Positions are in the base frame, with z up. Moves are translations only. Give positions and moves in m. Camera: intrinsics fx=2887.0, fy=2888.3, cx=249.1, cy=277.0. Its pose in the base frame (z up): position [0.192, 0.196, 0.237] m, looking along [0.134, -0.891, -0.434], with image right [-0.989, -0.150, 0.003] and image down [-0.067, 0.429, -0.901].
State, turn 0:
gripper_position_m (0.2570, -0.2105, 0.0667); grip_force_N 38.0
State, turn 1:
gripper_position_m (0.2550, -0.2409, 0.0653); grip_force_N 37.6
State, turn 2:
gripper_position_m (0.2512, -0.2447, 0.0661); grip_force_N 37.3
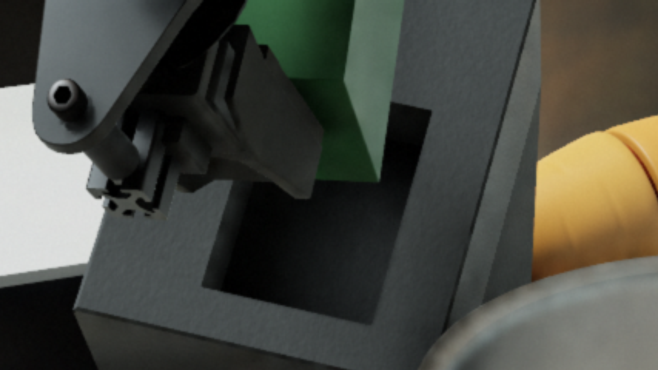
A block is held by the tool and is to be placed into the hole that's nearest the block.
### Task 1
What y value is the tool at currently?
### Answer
-0.2447 m
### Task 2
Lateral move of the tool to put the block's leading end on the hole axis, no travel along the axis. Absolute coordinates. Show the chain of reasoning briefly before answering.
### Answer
Now at (0.2512, -0.2447, 0.0661)
Move by (0.0008, 0.0081, -0.0074)
x: 0.2512 + 0.0008 = 0.2520
y: -0.2447 + 0.0081 = -0.2366
z: 0.0661 - 0.0074 = 0.0587
=> (0.2520, -0.2366, 0.0587)
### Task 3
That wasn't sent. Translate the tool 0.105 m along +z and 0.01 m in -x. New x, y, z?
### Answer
(0.2412, -0.2447, 0.1711)
